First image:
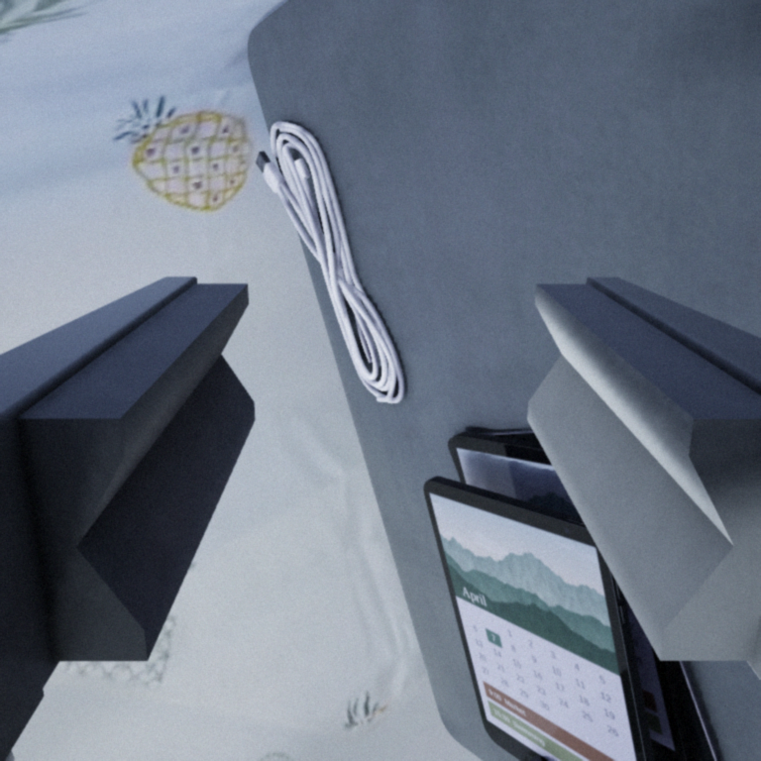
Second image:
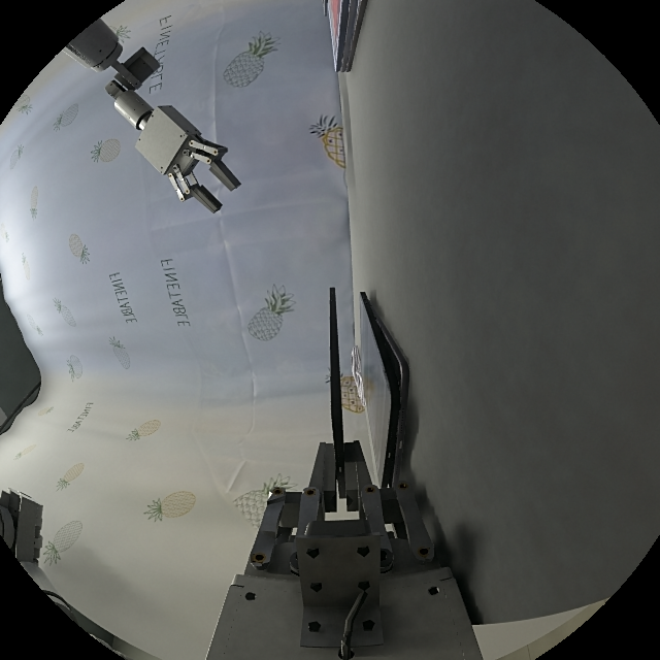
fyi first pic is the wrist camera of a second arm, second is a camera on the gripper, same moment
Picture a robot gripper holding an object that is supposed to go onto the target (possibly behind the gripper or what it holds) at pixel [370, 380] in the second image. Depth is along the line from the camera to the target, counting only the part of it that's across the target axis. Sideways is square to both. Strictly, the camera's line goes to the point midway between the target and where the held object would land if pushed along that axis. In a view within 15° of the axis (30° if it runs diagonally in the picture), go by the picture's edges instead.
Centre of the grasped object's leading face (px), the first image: (541,649)
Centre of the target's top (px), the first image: (559,595)
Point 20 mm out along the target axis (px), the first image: (536,613)
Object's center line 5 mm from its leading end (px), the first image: (535,653)
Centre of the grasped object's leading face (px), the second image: (340,383)
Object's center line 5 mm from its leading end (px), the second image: (335,383)
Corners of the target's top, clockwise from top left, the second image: (359,288), (392,393), (380,493), (361,374)
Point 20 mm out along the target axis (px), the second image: (351,381)
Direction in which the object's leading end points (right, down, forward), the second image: [1.00, -0.06, -0.03]
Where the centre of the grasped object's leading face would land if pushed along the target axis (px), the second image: (372,380)
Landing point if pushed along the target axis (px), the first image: (577,619)

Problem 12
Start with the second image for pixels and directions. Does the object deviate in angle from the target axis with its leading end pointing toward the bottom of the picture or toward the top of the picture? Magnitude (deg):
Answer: 1° down

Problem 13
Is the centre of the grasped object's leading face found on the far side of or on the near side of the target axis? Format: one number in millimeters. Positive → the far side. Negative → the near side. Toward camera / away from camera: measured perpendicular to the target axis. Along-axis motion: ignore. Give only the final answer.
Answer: -16.5

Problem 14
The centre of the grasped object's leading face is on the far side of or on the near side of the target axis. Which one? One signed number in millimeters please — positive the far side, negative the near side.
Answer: -16.5

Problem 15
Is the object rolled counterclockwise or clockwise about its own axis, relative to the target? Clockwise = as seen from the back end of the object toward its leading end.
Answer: Clockwise

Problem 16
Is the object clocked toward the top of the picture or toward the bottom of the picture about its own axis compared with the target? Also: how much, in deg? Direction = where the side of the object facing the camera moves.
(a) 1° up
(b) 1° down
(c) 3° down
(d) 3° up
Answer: c
